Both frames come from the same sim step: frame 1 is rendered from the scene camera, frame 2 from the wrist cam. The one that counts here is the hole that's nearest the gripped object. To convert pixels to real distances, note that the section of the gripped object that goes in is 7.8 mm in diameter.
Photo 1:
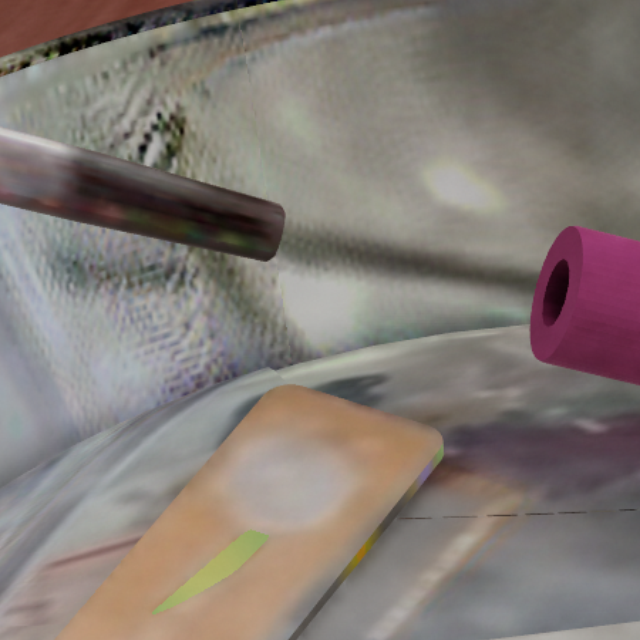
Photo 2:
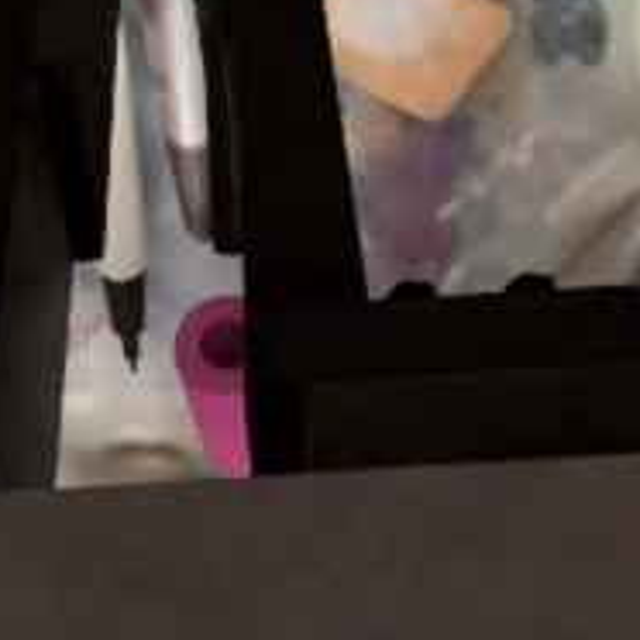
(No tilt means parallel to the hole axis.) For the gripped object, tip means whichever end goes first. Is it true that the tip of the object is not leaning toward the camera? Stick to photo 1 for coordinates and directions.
No
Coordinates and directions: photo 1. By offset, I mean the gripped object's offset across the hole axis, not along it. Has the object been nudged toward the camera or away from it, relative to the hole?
Away from it
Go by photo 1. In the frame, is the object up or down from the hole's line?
It's down from the line in the frame.
